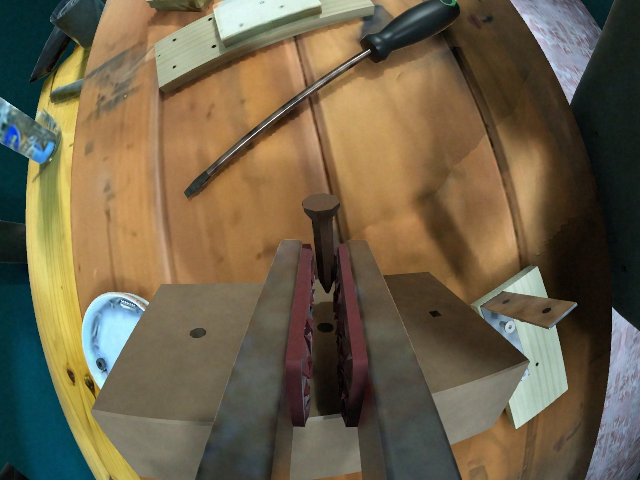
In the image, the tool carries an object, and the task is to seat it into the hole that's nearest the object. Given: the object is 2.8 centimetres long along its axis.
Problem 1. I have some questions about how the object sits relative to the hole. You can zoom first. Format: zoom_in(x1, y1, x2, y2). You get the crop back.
zoom_in(220, 190, 400, 370)
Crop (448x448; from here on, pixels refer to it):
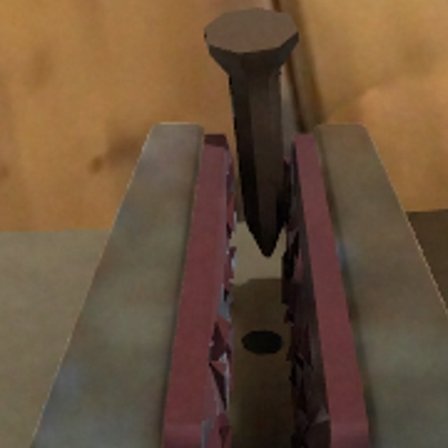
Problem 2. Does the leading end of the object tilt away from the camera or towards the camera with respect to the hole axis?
away
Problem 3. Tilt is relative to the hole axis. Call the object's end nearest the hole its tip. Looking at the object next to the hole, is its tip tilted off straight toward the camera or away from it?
Its tip is tilted off away from the camera.
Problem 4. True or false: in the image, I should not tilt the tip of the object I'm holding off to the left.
False
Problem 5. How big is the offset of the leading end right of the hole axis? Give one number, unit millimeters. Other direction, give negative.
0.0
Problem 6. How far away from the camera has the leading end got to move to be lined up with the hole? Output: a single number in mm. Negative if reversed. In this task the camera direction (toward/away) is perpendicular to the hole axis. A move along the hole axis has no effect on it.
0.0
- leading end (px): (267, 254)
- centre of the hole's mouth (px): (262, 342)
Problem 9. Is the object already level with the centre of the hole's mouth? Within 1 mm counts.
no
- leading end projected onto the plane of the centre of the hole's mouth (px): (263, 342)
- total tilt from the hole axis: 18 degrees
